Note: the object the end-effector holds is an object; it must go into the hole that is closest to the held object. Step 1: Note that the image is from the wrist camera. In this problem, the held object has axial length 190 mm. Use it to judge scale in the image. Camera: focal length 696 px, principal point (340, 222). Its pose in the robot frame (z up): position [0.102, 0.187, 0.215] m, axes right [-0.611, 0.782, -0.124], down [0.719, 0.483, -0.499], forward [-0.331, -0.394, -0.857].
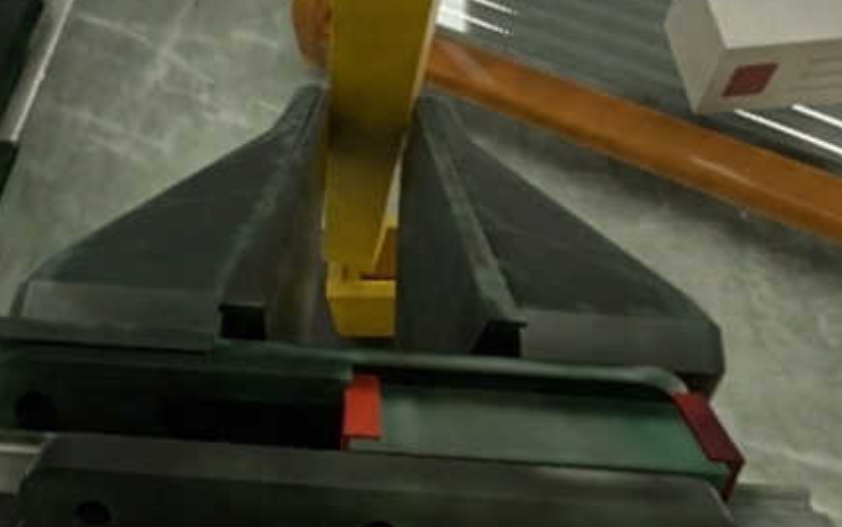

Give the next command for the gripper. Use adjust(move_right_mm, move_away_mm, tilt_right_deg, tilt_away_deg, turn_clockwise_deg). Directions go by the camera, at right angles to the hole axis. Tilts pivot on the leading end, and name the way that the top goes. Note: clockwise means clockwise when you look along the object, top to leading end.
adjust(5.3, -1.3, -8, 8, -15)
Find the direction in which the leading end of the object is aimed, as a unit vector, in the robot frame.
[0.01, -0.19, -0.98]
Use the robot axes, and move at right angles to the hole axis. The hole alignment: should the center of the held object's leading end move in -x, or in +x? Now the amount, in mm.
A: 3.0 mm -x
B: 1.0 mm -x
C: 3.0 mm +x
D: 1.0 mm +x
A
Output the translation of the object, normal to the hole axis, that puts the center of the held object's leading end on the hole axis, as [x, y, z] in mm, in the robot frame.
[-3.0, 4.6, 0.0]
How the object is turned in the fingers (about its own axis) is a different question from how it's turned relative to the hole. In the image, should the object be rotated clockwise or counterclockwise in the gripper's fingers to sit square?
counterclockwise
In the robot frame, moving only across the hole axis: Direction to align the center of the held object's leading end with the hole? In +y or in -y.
+y
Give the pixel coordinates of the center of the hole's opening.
(374, 254)
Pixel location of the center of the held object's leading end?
(354, 248)
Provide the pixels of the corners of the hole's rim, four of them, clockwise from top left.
(346, 228), (405, 228), (404, 281), (343, 281)
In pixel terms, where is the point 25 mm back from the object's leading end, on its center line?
(359, 210)
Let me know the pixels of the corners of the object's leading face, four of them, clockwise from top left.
(339, 221), (383, 234), (369, 275), (324, 261)
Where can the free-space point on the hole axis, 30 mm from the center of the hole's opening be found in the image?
(364, 198)
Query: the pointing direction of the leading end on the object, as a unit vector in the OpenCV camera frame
[-0.04, 0.41, 0.91]
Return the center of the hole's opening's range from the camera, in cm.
19.7 cm
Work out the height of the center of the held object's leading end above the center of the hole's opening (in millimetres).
3.7
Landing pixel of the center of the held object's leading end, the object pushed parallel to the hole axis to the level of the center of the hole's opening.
(355, 254)
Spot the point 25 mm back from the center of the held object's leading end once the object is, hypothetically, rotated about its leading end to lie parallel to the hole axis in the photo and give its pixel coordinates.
(343, 200)
